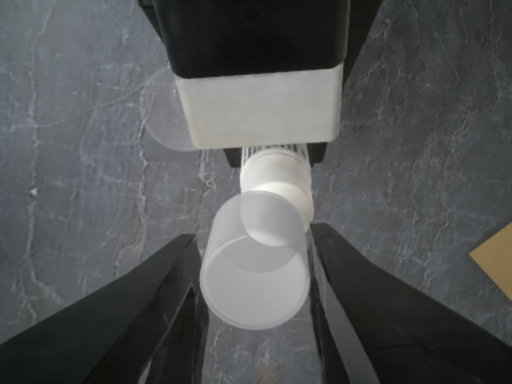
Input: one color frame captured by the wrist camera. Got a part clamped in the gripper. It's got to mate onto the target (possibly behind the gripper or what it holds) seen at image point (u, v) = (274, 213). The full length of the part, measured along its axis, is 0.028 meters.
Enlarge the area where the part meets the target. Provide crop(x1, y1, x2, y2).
crop(190, 170, 350, 330)
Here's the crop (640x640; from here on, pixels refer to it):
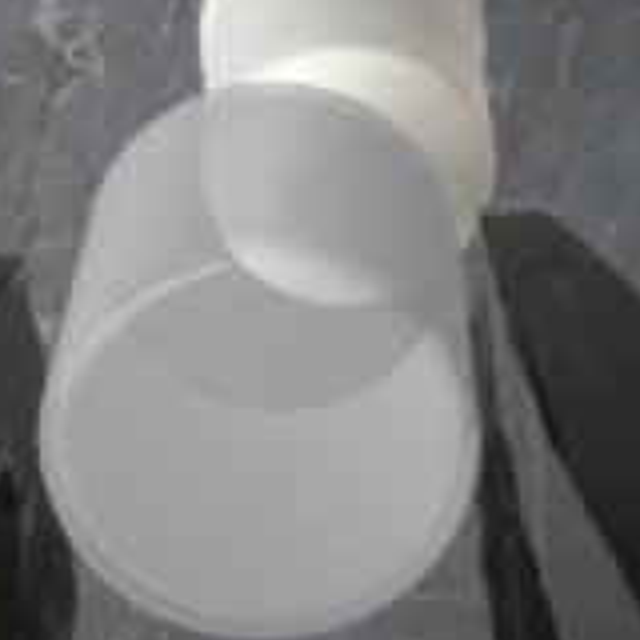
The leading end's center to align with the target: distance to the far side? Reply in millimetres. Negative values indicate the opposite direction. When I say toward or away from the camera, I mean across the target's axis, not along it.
1.2
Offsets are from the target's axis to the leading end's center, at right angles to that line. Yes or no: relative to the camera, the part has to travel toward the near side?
No
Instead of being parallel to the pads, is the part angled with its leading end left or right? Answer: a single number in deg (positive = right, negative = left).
1
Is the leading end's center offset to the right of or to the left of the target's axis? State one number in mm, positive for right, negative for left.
-4.5
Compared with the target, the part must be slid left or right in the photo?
Right
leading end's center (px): (272, 255)
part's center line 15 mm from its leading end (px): (265, 355)
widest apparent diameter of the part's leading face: 370 px
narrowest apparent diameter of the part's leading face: 337 px
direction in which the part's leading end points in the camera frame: [0.03, -0.34, 0.94]
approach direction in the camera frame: [0.04, -0.35, 0.94]
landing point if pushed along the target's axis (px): (280, 156)
